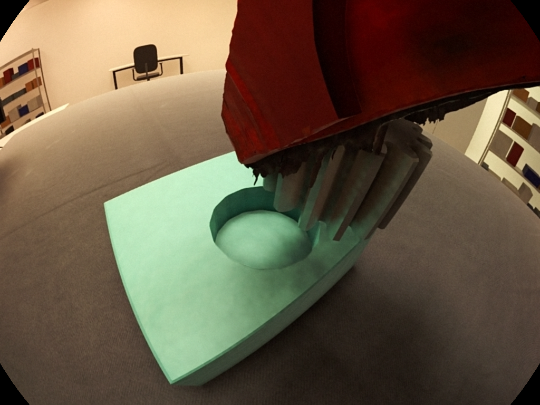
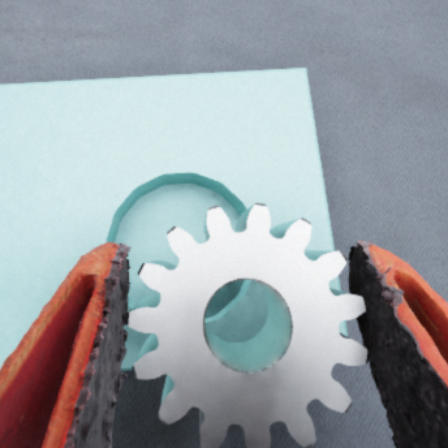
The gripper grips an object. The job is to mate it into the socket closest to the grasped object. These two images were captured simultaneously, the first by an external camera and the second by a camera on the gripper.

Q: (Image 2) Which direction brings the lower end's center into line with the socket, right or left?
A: left
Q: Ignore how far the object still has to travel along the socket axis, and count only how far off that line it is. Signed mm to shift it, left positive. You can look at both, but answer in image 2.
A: 12.1 mm
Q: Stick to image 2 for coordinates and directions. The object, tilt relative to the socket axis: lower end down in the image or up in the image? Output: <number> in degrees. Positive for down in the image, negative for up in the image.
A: -4
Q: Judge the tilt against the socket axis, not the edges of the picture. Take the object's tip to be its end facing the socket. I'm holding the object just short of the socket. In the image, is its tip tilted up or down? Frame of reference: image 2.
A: Up
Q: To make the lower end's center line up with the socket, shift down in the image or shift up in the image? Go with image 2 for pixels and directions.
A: up
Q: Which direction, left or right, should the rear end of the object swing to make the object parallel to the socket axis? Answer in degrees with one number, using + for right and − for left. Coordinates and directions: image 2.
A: 1
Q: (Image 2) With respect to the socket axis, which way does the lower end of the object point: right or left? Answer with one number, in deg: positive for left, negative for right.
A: -1
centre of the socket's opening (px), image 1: (265, 220)
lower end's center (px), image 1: (330, 184)
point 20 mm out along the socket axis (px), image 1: (269, 178)
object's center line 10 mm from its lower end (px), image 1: (340, 158)
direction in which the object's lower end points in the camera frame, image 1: [-0.10, 0.69, 0.72]
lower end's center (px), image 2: (235, 307)
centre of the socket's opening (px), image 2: (182, 246)
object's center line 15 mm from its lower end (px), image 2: (241, 316)
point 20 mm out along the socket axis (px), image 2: (182, 239)
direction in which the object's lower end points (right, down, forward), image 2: [0.02, 0.23, 0.97]
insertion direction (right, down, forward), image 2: [-0.01, 0.30, 0.95]
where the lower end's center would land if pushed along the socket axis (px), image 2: (226, 303)
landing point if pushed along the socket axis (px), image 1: (315, 232)
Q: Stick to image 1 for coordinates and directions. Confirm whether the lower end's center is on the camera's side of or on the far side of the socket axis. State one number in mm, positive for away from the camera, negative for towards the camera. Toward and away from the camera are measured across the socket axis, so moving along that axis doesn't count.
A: -0.9
